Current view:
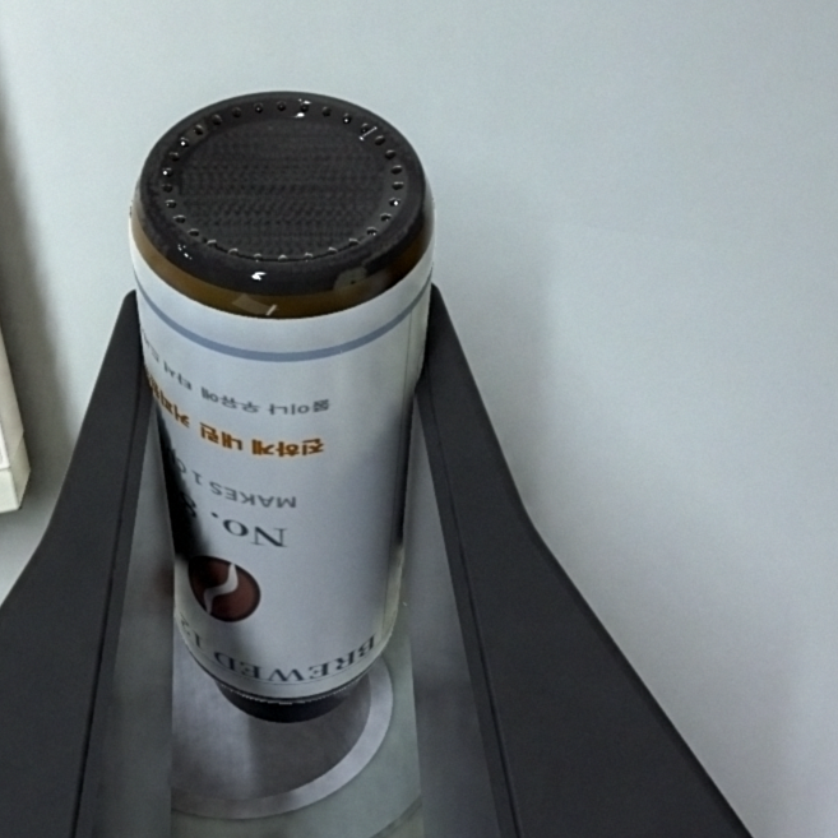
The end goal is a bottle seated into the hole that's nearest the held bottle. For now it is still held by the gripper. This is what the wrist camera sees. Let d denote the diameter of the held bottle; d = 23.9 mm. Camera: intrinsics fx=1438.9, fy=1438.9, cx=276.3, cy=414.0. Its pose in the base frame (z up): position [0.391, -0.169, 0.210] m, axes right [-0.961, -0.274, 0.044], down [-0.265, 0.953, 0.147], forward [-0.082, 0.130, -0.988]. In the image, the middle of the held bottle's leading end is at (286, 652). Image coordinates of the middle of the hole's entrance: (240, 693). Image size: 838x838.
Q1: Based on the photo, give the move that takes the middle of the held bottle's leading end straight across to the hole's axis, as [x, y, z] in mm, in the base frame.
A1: [4.8, 2.6, 1.7]
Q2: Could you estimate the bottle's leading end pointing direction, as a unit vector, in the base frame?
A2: [-0.24, 0.71, -0.67]
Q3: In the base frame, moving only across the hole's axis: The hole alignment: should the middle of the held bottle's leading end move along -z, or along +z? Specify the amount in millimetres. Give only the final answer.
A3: 2 mm +z
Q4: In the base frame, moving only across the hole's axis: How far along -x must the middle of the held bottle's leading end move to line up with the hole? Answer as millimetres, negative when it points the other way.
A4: -5
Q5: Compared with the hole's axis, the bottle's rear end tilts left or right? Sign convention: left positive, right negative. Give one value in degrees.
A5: -0.1
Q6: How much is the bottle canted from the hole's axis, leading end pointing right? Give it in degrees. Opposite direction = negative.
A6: -0.1
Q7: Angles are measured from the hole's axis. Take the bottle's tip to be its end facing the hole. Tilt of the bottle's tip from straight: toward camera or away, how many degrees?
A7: Away, 13.0°
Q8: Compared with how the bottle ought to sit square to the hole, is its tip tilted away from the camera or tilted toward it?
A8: Away from the camera
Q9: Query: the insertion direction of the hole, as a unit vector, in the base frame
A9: [-0.28, 0.83, -0.48]
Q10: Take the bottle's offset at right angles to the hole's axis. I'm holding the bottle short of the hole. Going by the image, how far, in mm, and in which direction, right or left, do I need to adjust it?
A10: 5 mm, left
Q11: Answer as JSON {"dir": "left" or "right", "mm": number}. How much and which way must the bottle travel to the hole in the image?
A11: {"dir": "left", "mm": 5}
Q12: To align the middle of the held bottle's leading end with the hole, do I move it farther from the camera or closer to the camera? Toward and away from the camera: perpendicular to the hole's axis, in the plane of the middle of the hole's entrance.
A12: Closer
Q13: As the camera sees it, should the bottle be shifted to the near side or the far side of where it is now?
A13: the near side
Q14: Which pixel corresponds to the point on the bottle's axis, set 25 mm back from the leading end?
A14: (285, 524)
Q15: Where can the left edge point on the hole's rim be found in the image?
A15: (110, 698)
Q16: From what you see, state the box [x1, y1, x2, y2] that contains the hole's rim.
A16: [111, 601, 371, 799]
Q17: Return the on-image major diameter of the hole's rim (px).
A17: 261
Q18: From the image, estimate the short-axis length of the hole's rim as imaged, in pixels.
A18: 197
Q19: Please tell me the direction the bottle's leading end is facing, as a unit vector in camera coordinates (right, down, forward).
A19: [0.01, 0.64, 0.77]
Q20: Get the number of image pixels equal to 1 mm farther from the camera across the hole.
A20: 6.7
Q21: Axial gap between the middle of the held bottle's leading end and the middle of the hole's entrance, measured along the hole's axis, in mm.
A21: 4 mm
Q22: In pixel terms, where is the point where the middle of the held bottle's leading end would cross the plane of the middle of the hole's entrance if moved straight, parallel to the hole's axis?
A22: (286, 678)
